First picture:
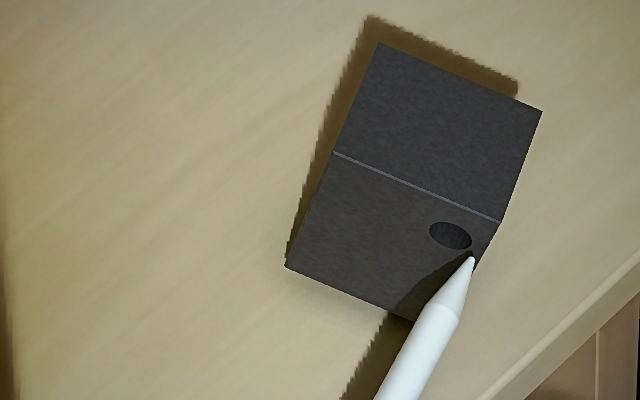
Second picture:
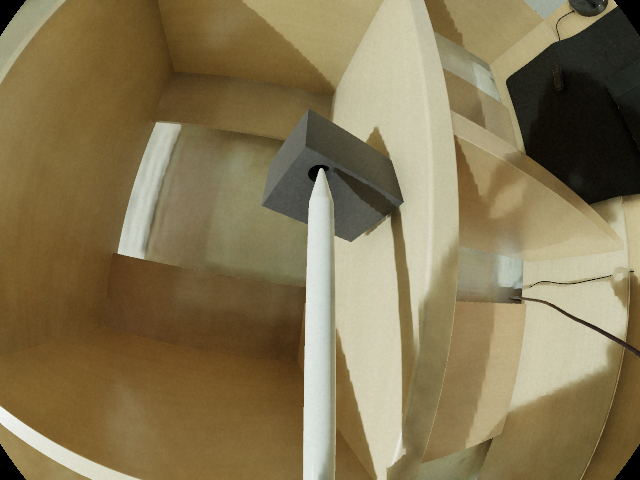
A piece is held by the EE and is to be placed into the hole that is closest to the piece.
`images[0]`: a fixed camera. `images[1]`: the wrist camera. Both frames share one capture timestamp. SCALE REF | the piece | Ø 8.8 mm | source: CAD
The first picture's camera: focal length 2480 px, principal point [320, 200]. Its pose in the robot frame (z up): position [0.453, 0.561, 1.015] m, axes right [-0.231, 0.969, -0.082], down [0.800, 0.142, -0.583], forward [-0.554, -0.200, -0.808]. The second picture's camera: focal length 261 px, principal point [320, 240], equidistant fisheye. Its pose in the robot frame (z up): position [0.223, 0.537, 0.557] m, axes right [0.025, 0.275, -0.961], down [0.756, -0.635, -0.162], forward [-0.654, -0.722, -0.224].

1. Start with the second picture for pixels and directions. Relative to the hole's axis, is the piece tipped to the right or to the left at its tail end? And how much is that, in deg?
0 deg
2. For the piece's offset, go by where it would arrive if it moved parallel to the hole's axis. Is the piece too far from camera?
No
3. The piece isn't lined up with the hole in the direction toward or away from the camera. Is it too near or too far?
Too near
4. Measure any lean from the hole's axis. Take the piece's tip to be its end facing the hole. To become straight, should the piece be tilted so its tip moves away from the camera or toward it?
It should be tilted so its tip moves away from the camera.
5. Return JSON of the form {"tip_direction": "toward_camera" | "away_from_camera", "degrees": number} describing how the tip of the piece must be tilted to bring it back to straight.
{"tip_direction": "away_from_camera", "degrees": 8}
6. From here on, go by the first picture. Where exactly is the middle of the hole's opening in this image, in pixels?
[450, 235]
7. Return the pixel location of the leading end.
[472, 257]
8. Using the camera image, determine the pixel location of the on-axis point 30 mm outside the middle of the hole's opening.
[410, 339]
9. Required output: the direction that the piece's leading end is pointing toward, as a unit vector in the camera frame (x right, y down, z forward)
[0.45, -0.76, 0.47]
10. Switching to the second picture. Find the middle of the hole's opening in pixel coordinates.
[320, 174]
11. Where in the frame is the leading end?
[321, 169]
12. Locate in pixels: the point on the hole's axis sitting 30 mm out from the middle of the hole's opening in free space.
[320, 229]
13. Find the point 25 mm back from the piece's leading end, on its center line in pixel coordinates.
[321, 222]
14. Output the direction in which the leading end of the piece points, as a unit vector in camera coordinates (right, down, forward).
[0.01, -0.89, 0.46]
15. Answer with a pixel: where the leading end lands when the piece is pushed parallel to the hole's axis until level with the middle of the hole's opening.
[321, 160]
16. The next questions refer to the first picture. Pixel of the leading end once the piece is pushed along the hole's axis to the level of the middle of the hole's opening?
[479, 239]
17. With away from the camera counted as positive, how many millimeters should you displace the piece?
3 mm
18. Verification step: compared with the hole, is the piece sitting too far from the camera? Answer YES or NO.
NO
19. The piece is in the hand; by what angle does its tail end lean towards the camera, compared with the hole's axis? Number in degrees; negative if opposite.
-4
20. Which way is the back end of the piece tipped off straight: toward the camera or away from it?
The back end is tipped away from the camera.
